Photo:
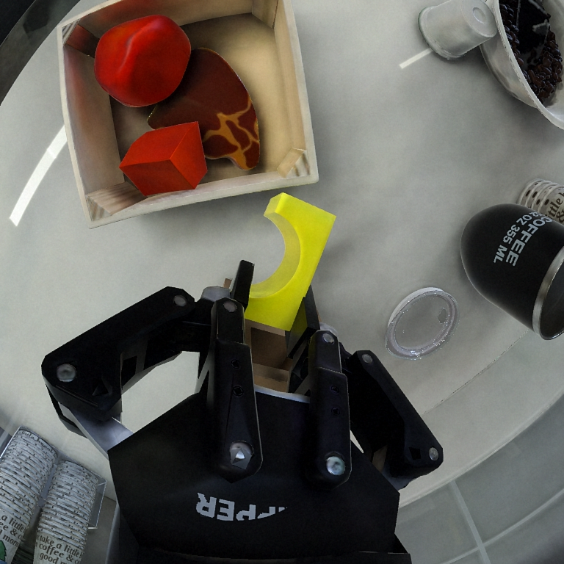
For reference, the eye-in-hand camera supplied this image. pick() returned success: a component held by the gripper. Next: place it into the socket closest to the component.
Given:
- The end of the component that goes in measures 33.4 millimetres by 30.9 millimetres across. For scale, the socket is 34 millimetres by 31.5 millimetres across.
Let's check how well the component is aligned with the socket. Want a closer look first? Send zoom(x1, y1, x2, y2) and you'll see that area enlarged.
zoom(120, 190, 410, 480)
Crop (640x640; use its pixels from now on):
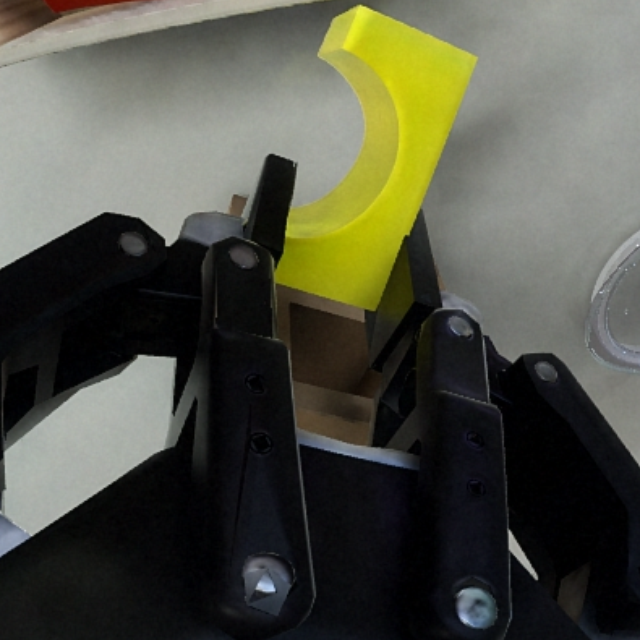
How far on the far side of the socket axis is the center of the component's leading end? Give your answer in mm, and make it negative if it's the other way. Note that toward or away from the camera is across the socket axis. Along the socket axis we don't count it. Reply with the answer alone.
-9.8
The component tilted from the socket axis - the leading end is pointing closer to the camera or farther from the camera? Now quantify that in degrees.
Closer, 17.1 degrees
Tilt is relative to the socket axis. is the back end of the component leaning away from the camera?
yes
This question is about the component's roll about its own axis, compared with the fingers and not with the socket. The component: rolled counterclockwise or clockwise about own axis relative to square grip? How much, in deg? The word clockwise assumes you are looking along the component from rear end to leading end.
Counterclockwise, 2.0 degrees
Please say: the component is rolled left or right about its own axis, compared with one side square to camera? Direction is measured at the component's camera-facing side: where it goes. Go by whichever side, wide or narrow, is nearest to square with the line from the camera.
Right
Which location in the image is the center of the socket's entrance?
[344, 352]
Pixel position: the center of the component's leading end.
[311, 277]
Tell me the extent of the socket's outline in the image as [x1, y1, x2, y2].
[289, 304, 397, 402]
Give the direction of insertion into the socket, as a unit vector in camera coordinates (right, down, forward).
[-0.38, 0.85, 0.37]
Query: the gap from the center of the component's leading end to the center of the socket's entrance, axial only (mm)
22.3 mm
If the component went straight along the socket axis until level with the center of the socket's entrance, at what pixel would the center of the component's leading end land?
[281, 345]
